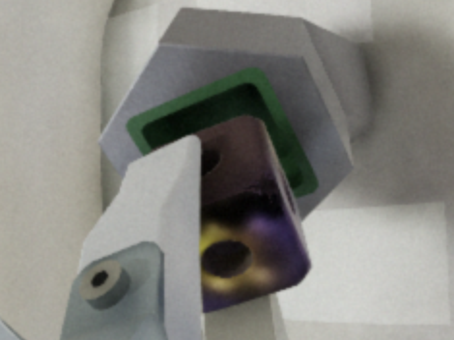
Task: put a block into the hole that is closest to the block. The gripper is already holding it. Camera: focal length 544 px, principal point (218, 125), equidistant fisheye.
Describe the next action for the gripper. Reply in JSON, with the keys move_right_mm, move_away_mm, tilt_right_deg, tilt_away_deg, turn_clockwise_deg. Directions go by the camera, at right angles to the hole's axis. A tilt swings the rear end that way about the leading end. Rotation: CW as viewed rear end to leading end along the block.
{"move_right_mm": -0.7, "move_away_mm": -0.2, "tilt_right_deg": -9, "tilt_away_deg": 2, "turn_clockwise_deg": -5}
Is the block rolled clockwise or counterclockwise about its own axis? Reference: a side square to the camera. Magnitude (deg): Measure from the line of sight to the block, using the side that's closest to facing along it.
18° counterclockwise
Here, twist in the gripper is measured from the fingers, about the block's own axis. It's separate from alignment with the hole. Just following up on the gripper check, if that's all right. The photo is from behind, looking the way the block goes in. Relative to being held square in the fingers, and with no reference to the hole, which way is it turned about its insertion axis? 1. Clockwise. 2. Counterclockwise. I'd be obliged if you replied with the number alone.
1
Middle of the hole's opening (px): (223, 156)
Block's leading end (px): (221, 176)
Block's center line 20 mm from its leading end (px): (224, 221)
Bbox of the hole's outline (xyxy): [137, 79, 306, 220]
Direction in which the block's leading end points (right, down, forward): [-0.04, -0.49, 0.87]
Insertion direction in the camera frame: [0.12, -0.49, 0.87]
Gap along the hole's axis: 10 mm
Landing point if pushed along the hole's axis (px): (225, 157)
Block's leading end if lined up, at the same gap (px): (219, 175)
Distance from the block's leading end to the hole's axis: 1 mm
